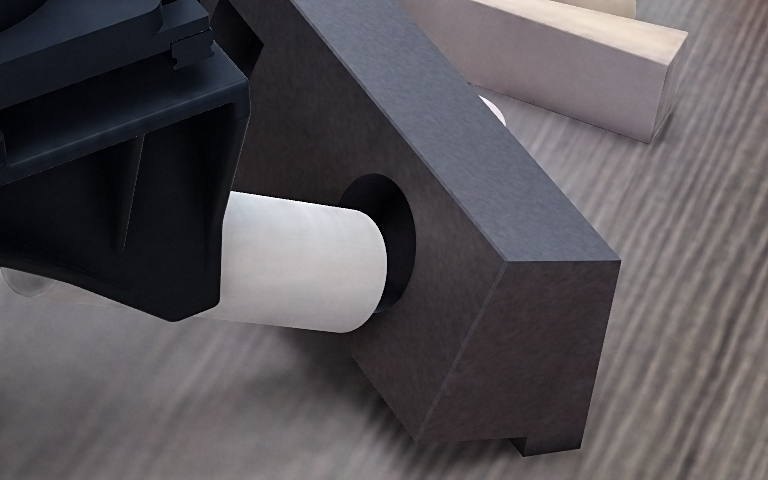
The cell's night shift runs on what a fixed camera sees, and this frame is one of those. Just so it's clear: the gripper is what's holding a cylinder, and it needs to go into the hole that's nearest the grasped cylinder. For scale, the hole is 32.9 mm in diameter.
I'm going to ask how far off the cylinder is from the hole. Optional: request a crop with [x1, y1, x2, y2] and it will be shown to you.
[160, 110, 530, 480]
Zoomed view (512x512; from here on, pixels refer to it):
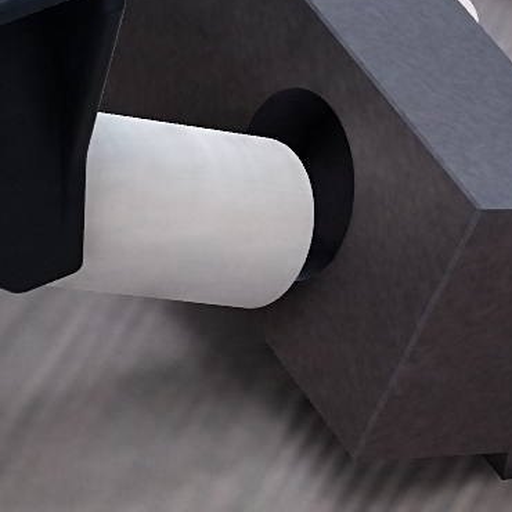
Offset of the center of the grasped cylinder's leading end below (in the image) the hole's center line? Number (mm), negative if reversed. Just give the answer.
7
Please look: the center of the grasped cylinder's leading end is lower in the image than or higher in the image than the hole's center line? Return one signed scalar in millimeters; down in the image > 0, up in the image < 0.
7
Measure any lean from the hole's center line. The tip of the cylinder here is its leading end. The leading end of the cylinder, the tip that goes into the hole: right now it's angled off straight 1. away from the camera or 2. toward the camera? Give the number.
1
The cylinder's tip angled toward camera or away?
away
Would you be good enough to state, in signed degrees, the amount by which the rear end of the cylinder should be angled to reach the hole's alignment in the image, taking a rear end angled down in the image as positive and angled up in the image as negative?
+6°
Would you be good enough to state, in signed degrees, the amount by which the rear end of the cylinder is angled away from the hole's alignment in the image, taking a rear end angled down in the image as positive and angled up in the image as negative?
-6°
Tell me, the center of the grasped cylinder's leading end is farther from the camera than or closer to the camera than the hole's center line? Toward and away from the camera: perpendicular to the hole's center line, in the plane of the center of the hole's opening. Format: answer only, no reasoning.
farther
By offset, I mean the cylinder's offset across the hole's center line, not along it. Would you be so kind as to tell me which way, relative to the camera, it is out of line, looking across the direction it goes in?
Away from the camera
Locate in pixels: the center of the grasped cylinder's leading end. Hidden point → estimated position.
(257, 223)
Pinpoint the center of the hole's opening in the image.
(294, 184)
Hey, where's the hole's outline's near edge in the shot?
(354, 183)
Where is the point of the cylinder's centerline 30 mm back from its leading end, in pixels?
(120, 205)
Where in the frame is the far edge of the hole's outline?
(236, 185)
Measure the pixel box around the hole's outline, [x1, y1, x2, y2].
[236, 87, 354, 280]
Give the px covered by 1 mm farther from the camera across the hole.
3.6
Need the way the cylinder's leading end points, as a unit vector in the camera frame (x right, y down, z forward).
[0.74, 0.11, 0.66]
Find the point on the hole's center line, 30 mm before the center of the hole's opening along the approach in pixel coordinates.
(150, 184)
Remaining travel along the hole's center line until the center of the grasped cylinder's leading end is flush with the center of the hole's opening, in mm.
5 mm
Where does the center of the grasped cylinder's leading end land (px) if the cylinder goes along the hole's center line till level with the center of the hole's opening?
(281, 222)
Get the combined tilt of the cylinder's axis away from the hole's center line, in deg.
7°
